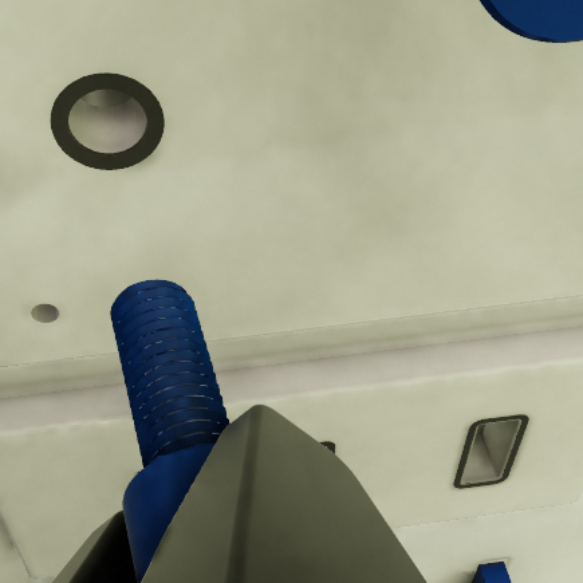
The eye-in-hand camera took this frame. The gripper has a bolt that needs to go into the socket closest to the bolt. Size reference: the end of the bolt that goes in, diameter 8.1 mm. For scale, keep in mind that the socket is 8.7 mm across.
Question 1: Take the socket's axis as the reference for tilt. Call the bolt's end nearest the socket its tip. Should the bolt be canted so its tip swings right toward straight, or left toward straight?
Right
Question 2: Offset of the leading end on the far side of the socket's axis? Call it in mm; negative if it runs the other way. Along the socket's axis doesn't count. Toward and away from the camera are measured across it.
1.6
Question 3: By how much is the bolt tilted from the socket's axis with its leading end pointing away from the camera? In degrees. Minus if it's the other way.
-1.5
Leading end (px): (152,309)
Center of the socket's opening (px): (108,123)
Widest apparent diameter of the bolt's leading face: 84 px
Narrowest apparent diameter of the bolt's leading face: 57 px
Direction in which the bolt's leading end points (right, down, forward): [-0.25, -0.78, 0.57]
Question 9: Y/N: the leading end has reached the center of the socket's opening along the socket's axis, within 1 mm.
No
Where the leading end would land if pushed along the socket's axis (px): (134,135)
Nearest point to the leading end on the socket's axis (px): (120,299)
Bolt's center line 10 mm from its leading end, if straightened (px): (160,389)
